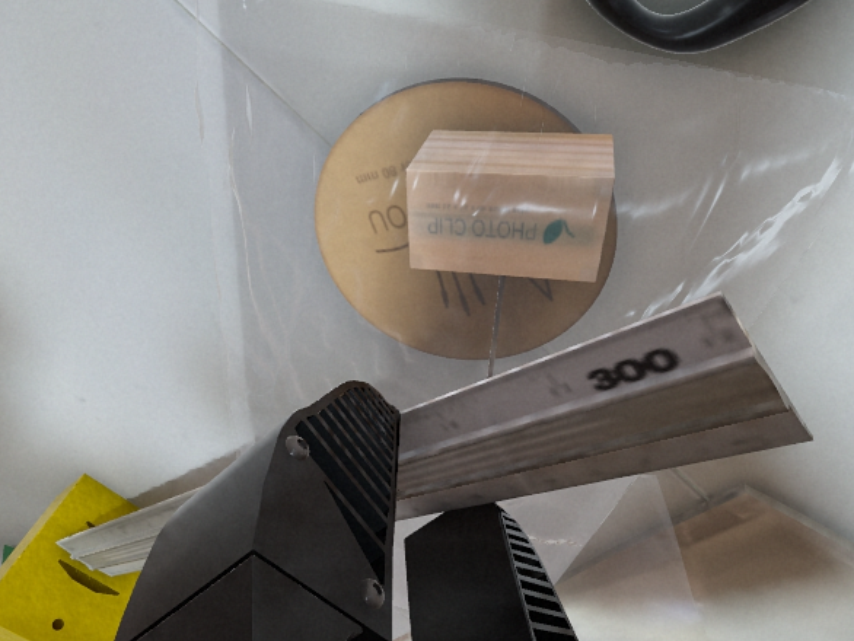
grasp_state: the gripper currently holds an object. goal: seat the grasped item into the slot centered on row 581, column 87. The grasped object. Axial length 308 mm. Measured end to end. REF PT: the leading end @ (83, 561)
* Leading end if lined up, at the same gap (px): (88, 580)
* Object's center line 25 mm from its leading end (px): (99, 556)
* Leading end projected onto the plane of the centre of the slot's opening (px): (81, 562)
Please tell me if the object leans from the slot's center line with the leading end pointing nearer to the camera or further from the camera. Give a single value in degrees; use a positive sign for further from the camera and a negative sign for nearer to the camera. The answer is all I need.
4.5
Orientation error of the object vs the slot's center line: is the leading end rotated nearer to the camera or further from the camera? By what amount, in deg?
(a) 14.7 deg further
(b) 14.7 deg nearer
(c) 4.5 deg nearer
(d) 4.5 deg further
d
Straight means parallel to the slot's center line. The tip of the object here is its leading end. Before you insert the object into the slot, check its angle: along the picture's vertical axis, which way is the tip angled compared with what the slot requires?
Up
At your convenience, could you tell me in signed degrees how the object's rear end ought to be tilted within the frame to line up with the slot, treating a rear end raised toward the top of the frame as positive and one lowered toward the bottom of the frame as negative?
+5.1°
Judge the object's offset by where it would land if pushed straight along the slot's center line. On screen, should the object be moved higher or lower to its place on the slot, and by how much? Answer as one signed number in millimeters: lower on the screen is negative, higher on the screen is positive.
-9.7 mm
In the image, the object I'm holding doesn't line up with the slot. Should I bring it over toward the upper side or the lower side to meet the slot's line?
lower
